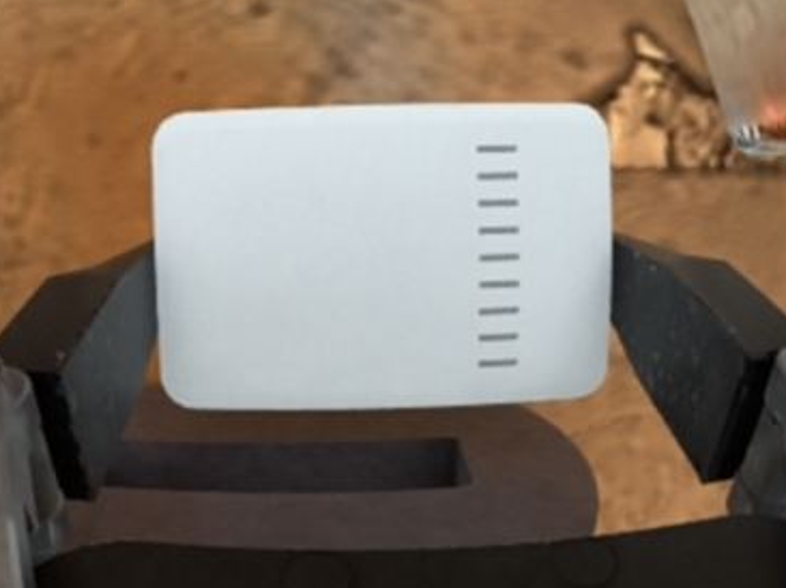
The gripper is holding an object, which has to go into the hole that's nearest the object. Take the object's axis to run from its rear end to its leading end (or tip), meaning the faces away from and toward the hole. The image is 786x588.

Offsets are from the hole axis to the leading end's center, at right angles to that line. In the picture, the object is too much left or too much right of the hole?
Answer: Too much right
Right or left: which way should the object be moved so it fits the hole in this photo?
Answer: left
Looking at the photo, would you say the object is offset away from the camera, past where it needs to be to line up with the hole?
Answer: No
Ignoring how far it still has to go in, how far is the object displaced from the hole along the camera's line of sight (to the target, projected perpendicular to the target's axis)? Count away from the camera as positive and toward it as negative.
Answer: -8.4 mm
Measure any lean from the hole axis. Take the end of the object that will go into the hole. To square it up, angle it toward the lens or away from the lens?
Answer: Away from the lens
